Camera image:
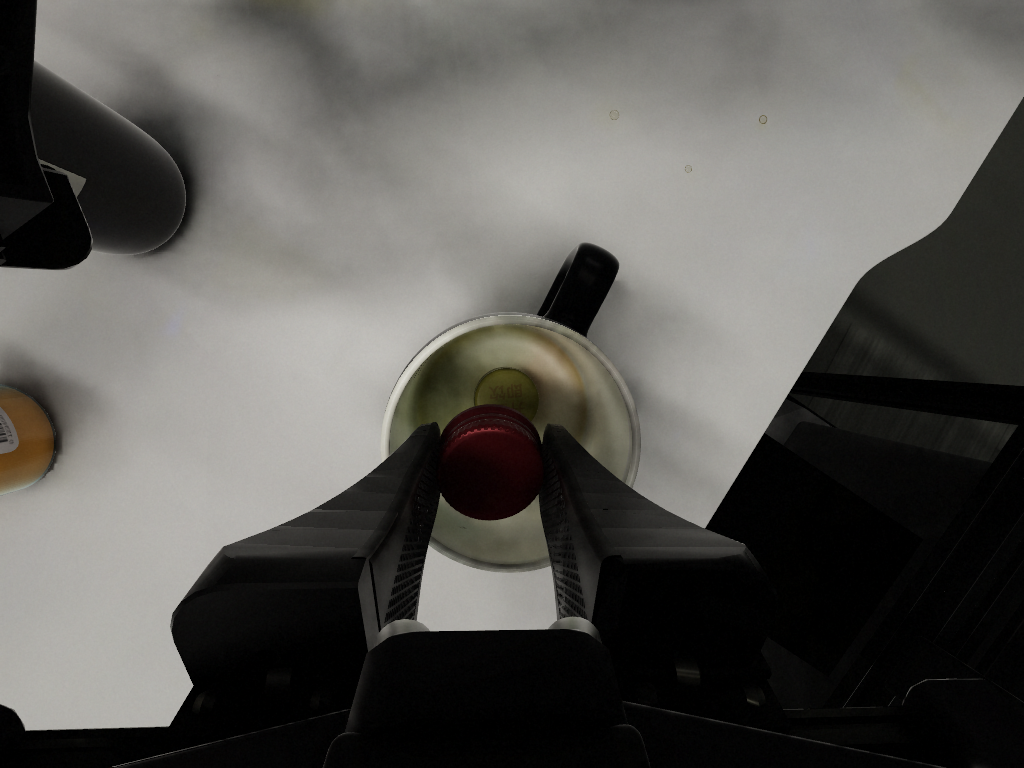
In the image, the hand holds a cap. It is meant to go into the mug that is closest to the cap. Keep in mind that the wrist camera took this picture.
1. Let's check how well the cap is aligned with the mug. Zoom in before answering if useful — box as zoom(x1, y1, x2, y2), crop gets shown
zoom(180, 70, 780, 670)
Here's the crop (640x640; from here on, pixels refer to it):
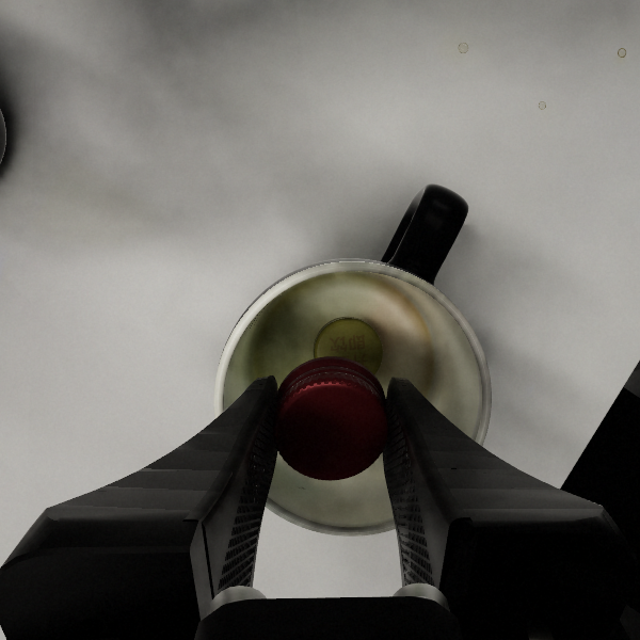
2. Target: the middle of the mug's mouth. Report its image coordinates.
(355, 402)
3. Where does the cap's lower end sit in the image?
(330, 407)
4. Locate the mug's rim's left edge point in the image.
(221, 404)
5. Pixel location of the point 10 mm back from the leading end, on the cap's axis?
(331, 426)
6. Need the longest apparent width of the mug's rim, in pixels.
263 px
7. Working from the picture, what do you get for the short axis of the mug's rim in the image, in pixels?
257 px
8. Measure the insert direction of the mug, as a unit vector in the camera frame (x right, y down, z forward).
[-0.05, -0.08, 0.99]
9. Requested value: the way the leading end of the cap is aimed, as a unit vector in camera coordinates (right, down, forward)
[-0.06, -0.32, 0.95]
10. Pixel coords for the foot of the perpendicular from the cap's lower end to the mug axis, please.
(356, 407)
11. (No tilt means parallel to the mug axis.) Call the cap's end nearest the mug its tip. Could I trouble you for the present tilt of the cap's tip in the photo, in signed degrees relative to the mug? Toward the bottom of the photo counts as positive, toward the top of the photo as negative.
-14°
